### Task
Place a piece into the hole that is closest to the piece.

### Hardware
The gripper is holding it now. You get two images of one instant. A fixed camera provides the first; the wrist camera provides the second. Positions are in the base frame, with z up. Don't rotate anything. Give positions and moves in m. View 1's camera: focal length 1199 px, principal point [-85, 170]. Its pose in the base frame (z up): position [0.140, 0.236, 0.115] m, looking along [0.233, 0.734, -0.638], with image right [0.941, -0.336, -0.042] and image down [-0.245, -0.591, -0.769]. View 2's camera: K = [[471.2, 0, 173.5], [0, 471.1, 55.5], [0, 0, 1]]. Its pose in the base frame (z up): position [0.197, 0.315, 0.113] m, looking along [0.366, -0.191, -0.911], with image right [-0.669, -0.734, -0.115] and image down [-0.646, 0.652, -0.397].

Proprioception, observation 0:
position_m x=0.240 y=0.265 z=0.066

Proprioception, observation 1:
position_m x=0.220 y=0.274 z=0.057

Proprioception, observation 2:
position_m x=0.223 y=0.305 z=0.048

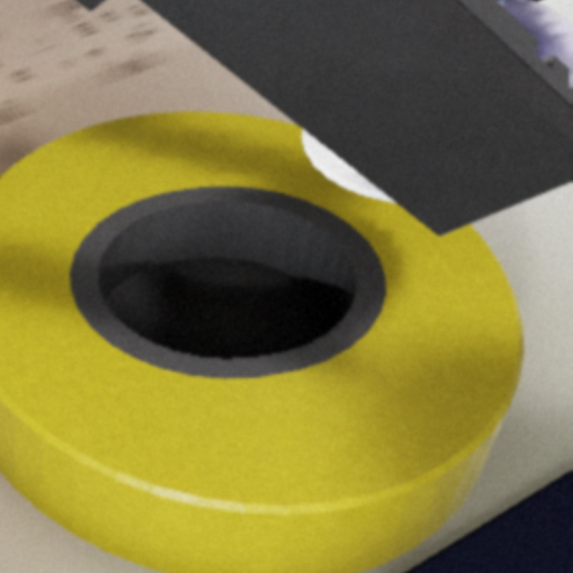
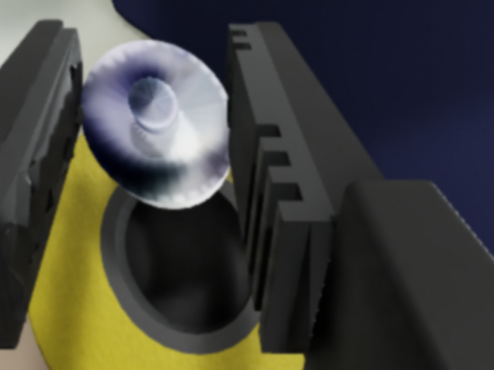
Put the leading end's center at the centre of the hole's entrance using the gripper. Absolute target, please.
x=0.210 y=0.316 z=0.022
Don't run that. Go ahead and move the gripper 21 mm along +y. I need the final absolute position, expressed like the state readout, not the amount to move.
x=0.223 y=0.326 z=0.048
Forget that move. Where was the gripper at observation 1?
x=0.220 y=0.274 z=0.057
